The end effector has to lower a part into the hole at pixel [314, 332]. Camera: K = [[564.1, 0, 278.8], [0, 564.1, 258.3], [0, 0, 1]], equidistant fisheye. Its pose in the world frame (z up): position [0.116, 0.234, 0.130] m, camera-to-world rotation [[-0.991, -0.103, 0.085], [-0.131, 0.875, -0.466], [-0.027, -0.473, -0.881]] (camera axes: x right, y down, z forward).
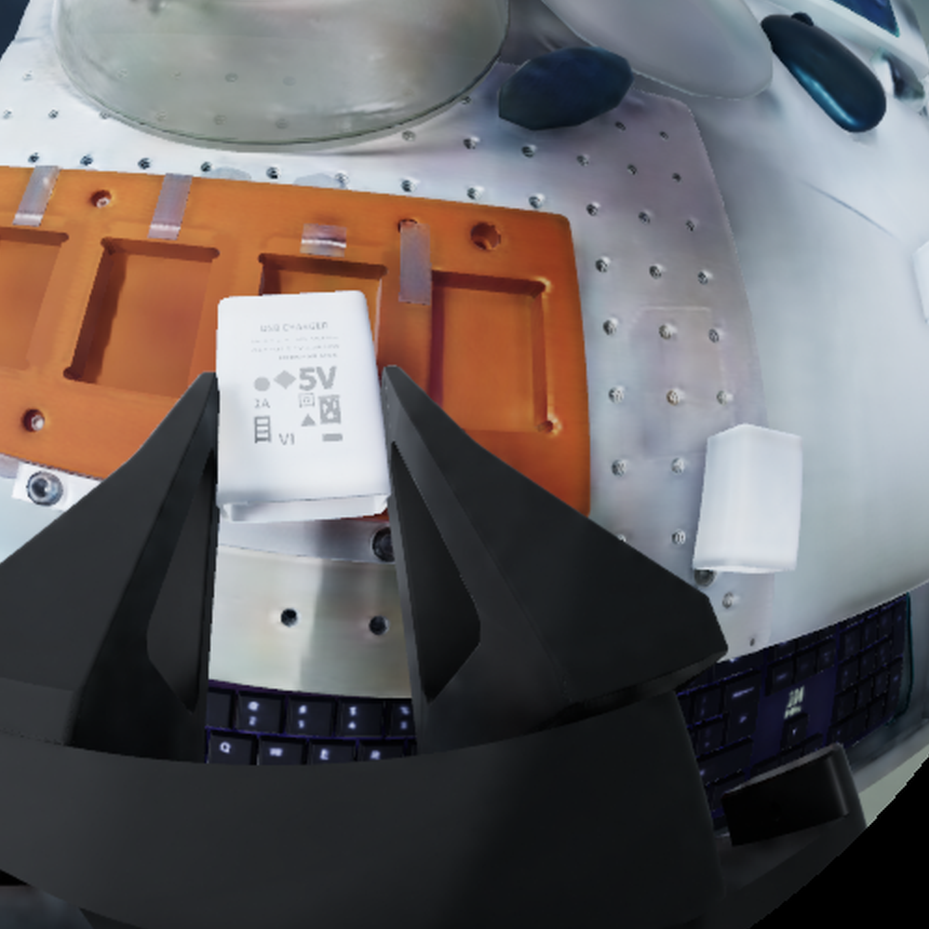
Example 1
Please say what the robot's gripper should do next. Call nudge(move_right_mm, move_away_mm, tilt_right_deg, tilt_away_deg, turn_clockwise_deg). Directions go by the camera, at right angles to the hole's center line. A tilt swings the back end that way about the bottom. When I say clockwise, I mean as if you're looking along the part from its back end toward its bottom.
nudge(2.7, 29.2, 0, -8, 10)

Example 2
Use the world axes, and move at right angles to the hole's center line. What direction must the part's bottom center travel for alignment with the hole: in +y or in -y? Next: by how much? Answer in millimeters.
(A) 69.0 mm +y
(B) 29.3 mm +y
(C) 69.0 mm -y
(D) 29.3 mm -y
D

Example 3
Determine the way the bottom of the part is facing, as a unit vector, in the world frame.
[-0.01, 0.13, -0.99]

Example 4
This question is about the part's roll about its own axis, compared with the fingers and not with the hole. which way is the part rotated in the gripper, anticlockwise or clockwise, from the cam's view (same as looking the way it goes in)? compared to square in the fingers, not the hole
anticlockwise

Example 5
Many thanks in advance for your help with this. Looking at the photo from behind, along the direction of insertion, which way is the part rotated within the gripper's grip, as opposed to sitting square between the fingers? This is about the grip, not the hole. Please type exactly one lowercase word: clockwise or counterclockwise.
counterclockwise

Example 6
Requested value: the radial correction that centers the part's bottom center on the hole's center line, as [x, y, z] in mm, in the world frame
[-1.3, -29.3, 0.0]

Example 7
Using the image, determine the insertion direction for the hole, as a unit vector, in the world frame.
[0.00, 0.00, -1.00]

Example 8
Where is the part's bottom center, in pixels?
(297, 425)

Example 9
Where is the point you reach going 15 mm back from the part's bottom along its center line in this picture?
(298, 402)

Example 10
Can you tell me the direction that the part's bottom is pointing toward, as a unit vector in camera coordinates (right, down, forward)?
[0.02, 0.59, 0.81]

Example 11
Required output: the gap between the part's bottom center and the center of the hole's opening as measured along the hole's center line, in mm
15.0

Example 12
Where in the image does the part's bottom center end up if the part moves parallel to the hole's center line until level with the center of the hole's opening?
(297, 436)

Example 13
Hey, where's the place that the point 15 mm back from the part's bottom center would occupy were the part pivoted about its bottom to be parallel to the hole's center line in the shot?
(298, 411)
